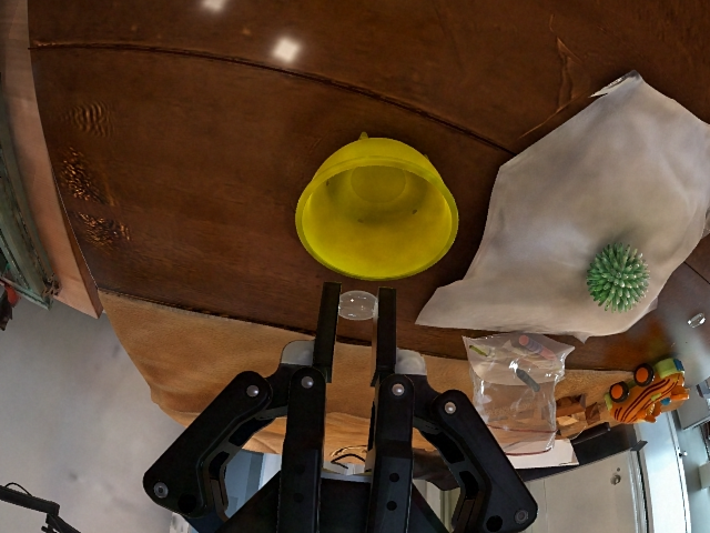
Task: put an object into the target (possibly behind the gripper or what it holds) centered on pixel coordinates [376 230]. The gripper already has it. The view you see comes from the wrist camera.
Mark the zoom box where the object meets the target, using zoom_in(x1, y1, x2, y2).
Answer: zoom_in(230, 100, 510, 380)
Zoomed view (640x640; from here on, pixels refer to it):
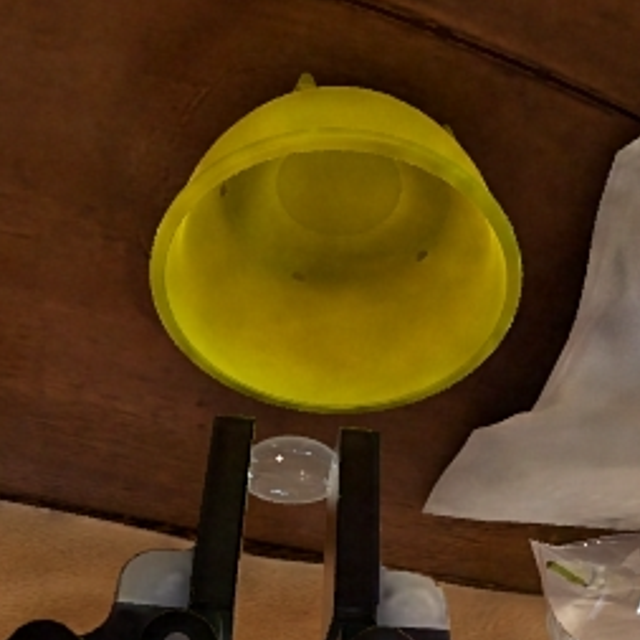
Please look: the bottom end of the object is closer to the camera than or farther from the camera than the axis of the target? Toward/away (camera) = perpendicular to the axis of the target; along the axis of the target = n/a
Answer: farther
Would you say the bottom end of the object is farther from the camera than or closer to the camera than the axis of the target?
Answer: farther
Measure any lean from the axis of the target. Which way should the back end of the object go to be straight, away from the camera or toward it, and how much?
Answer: Toward the camera, 8 degrees.
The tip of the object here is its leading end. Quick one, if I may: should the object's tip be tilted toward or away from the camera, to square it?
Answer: Away
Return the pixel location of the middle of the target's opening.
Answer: (335, 298)
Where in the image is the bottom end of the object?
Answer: (292, 445)
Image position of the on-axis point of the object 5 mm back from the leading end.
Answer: (291, 469)
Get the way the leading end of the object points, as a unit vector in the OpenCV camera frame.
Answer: [0.04, -0.83, 0.56]
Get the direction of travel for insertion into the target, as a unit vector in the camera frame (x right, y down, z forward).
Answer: [0.05, -0.75, 0.66]
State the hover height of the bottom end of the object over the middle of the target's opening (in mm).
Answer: 4
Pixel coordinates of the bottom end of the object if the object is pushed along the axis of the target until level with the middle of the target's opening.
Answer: (293, 429)
